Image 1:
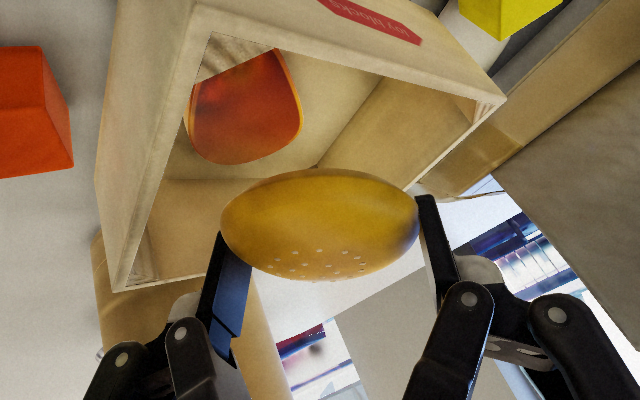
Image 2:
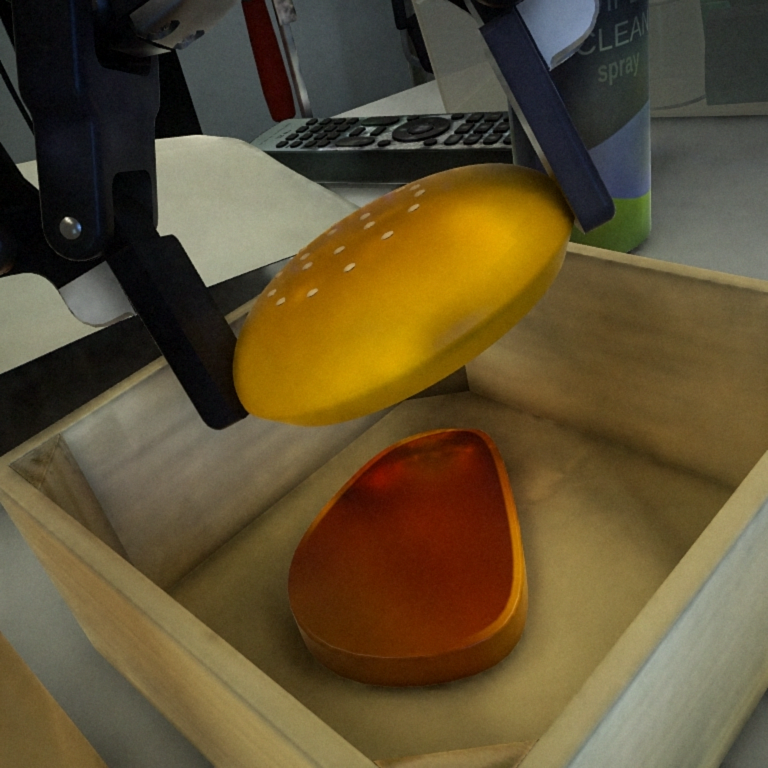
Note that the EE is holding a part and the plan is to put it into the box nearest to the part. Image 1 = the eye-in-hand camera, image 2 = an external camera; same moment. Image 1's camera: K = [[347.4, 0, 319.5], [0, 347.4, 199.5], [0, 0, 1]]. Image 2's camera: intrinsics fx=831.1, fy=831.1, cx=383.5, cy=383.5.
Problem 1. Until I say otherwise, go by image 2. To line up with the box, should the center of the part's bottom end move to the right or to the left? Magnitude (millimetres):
Left, 1.0 mm
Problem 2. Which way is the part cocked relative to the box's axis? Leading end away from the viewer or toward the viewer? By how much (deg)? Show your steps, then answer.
If it were straight, the part would be seen about 60° from end-on
It's seen about 70° from end-on
Its tail end leans 70 - 60 = 10° away from the viewer, so its leading end points toward the viewer
=> Toward, 10°
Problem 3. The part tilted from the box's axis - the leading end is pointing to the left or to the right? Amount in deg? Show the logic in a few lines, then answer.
Leading end at [407, 317]
20 mm back along its center line: [354, 231]
If it were straight, that would be at [388, 224]
The difference has a component of 35.2 px to the left
At about 5.43 px/mm, that's 35.2 / 5.43 = 6.5 mm
Its tail end leans asin(6.5 / 20) = 19° that way, so its leading end points to the right
=> Right, 19°
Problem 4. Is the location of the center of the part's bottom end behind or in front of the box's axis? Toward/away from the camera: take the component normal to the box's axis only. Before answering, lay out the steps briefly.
Image 2: leading end at [407, 317], box at [418, 393]
Image 1: leading end at [320, 217], box at [309, 196]
Let g be the gap along the axis, d the offset away from image 2's camera, and s the offset to the right in image 2
s ≈ 1.0 mm
In image 2 it looks 15.0 mm out along the axis: 0.81 g + 0.58 d = 15.0
In image 1 it looks 9.3 mm out along the axis: 0.9 g - 0.44 d - 0.04 s = 9.3
Solving: g = 13.7 mm, d = 6.8 mm
=> Behind
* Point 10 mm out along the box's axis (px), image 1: [318, 216]
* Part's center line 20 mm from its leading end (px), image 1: [322, 266]
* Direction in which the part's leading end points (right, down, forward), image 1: [-0.05, -0.85, 0.52]
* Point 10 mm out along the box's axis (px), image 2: [409, 351]
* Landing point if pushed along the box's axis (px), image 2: [419, 373]
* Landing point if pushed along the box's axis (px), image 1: [306, 189]
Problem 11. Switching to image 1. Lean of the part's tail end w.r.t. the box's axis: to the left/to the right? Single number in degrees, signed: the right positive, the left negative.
-20
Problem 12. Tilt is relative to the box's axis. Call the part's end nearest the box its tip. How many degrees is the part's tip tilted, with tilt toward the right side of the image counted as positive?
20°
